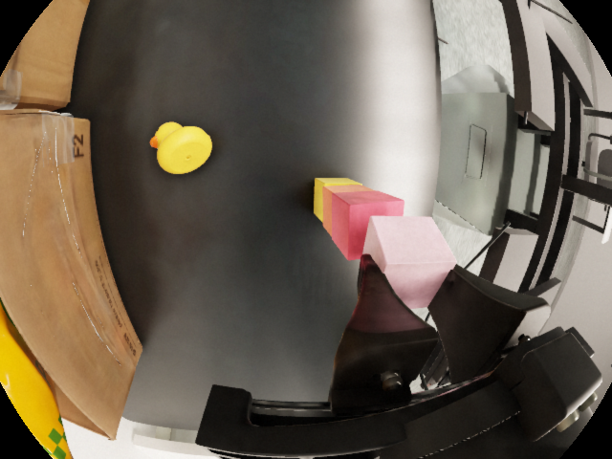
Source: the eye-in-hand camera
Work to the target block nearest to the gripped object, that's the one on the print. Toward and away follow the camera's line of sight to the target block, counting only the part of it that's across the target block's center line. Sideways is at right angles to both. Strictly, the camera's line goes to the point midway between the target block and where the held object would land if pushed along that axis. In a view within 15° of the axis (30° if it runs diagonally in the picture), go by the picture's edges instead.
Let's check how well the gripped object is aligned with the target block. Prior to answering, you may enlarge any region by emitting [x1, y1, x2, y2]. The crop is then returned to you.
[320, 160, 500, 340]
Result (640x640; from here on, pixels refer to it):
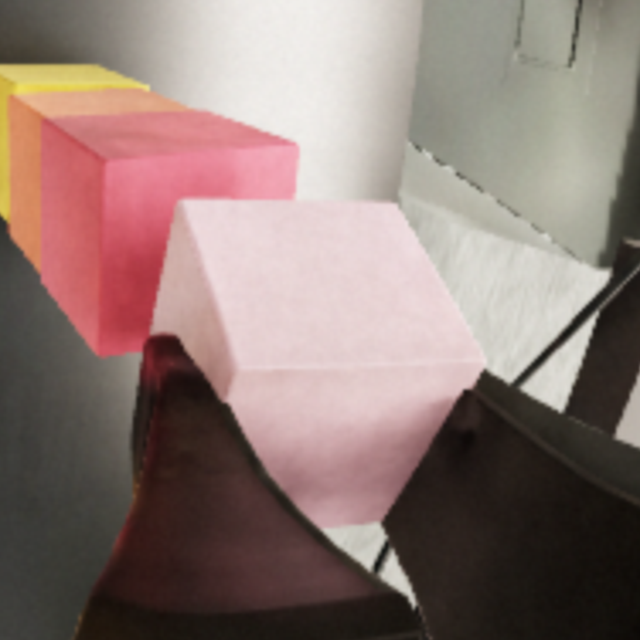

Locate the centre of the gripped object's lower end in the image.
(265, 289)

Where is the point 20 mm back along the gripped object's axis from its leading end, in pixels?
(301, 383)

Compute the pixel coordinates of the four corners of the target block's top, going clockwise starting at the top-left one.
(103, 153), (303, 142), (281, 333), (95, 361)

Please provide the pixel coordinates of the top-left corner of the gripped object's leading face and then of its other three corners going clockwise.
(175, 194), (396, 200), (333, 364), (140, 369)

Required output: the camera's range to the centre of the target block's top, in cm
14.2 cm

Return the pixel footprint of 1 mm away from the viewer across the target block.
4.9

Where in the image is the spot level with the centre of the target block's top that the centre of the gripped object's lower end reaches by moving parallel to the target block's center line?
(222, 257)

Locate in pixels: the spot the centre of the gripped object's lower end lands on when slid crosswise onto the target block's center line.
(244, 283)

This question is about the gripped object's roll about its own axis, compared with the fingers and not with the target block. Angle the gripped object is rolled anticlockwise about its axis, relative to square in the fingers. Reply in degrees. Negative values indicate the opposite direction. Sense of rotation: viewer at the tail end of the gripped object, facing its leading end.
-0.4

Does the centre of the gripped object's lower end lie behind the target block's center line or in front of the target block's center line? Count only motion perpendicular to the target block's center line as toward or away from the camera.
behind

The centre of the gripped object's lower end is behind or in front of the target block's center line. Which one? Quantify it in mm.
behind, 4 mm

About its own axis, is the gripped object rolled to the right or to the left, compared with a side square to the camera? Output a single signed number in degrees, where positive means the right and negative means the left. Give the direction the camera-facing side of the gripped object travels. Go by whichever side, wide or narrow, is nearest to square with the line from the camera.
29.9

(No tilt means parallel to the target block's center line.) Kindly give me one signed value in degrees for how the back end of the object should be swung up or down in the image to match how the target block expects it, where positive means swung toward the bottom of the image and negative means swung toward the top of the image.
-21.8°

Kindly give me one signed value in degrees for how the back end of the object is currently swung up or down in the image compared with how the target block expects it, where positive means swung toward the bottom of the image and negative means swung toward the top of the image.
+21.8°
